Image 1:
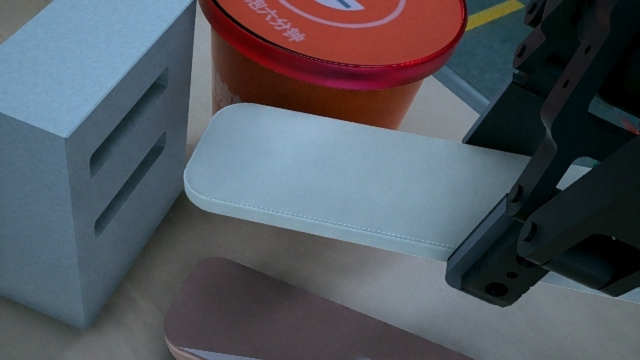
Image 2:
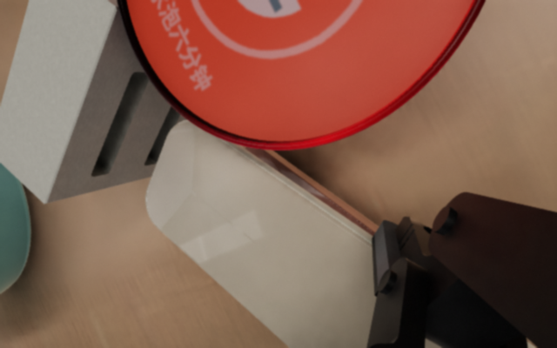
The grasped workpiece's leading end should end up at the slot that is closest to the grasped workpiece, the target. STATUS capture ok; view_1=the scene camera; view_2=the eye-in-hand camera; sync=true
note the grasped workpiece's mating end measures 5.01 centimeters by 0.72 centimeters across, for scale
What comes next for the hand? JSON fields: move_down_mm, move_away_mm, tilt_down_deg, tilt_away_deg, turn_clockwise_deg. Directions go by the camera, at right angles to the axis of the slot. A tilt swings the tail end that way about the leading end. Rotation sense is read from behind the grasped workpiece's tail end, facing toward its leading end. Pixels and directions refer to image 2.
{"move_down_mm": -0.3, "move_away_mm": -0.5, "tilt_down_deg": 1, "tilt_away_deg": 10, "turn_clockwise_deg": -1}
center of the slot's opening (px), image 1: (132,119)
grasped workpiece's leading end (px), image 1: (198,146)
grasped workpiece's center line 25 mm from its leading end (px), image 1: (269,161)
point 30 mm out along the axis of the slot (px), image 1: (211,150)
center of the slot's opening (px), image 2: (119,127)
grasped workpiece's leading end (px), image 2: (161,161)
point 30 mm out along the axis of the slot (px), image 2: (169,167)
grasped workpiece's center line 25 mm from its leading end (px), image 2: (202,194)
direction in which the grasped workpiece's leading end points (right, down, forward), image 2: [-0.77, -0.52, 0.37]
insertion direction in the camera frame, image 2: [-0.78, -0.59, 0.21]
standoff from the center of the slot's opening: 25.6 mm
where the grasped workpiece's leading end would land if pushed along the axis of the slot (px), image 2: (120,127)
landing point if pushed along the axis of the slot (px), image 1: (131,120)
